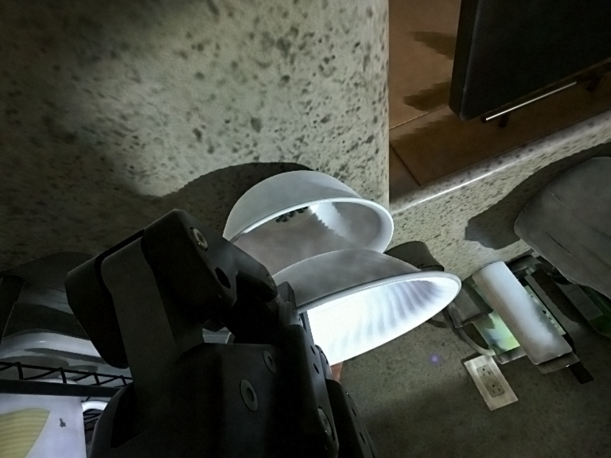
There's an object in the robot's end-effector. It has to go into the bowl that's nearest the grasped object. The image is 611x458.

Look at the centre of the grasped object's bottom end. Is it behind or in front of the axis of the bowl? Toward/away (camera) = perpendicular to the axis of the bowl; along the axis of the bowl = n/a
behind

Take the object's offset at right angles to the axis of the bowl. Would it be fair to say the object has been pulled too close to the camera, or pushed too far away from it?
pushed
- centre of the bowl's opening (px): (306, 263)
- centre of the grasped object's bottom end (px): (316, 286)
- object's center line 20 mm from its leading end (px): (325, 310)
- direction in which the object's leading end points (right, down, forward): [-0.31, -0.79, 0.53]
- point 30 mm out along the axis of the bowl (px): (319, 298)
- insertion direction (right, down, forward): [-0.31, -0.78, 0.54]
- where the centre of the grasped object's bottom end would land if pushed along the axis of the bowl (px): (309, 267)
